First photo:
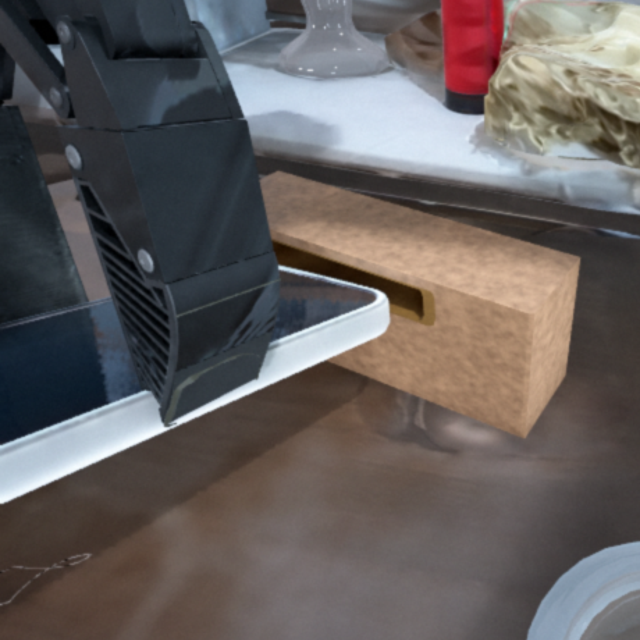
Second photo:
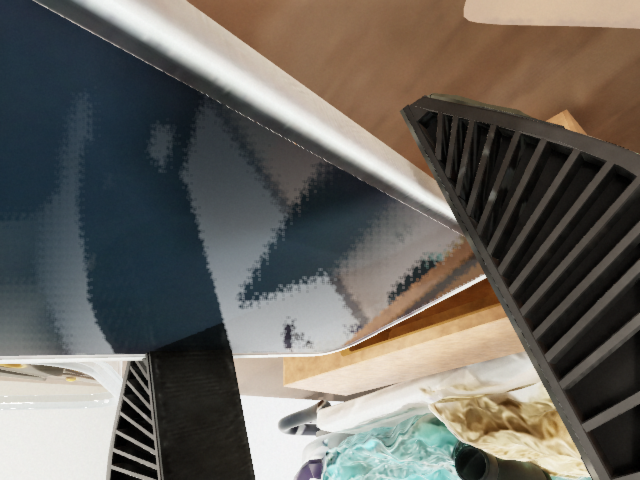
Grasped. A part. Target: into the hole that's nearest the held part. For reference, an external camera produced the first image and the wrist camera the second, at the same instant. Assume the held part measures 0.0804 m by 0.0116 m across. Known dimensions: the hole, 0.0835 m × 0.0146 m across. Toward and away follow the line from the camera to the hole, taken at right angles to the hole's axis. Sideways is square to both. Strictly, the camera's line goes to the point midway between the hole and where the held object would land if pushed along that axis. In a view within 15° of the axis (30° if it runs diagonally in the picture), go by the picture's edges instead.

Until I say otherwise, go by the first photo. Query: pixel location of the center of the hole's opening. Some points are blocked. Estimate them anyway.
(331,275)
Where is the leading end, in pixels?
(327,289)
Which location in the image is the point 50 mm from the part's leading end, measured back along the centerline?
(200,331)
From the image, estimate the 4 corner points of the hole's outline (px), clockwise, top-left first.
(245,231), (422,290), (424,323), (253,263)
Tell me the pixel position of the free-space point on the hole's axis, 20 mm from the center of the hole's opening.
(294,301)
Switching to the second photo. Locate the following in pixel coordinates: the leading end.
(412,299)
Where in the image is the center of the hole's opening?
(430,305)
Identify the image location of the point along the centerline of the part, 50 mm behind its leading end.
(331,284)
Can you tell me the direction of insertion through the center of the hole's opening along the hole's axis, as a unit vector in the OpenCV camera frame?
[0.73, 0.31, 0.60]
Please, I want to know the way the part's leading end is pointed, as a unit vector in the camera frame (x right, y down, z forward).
[0.60, 0.19, 0.78]
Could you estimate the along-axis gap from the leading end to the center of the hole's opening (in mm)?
6 mm
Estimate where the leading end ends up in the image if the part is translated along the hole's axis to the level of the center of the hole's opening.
(422,303)
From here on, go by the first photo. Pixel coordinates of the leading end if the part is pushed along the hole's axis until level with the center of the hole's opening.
(338,281)
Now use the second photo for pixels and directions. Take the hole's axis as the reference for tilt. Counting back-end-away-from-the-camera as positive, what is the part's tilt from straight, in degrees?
-14 degrees
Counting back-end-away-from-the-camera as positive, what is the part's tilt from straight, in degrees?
-14 degrees
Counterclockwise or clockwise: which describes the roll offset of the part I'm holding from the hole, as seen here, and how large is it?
Counterclockwise, 9°.
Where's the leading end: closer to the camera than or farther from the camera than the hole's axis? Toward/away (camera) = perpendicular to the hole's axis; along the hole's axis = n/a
farther
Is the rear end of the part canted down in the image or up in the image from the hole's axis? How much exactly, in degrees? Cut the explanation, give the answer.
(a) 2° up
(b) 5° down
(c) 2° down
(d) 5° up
b
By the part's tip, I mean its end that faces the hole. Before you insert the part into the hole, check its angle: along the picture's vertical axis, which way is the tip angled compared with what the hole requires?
Up
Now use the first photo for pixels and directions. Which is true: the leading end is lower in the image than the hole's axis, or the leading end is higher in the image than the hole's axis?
lower
